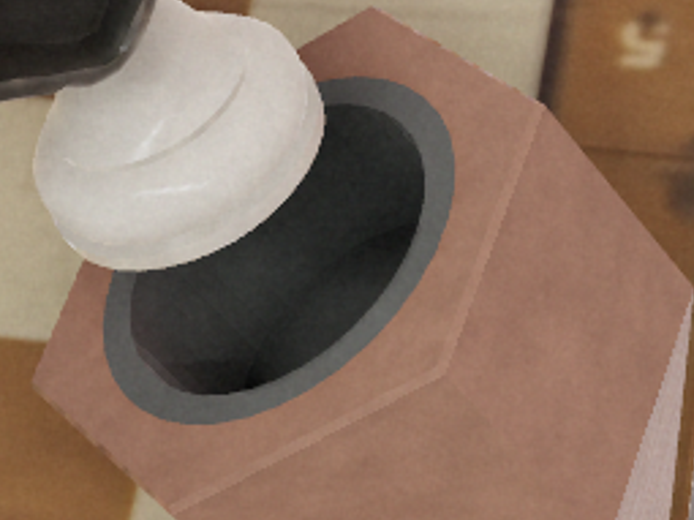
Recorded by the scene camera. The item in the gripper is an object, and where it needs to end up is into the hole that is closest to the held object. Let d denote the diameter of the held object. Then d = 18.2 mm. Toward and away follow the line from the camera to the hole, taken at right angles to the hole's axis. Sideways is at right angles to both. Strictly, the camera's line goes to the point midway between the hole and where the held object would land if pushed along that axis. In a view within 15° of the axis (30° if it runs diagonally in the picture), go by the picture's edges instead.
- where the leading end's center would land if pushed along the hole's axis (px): (295, 274)
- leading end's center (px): (193, 167)
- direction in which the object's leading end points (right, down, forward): [0.42, 0.62, 0.66]
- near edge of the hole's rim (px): (351, 328)
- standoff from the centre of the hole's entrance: 11.7 mm
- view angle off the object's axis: 54°
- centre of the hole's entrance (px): (273, 247)
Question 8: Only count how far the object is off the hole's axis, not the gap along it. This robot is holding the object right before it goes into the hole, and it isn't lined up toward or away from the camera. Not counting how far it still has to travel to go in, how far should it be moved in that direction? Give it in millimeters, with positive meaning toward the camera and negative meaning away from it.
-3.7 mm
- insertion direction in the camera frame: [0.57, 0.51, 0.65]
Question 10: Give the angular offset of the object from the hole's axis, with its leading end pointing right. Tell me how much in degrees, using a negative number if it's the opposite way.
-11
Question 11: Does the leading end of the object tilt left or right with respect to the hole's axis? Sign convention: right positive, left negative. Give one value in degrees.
-11
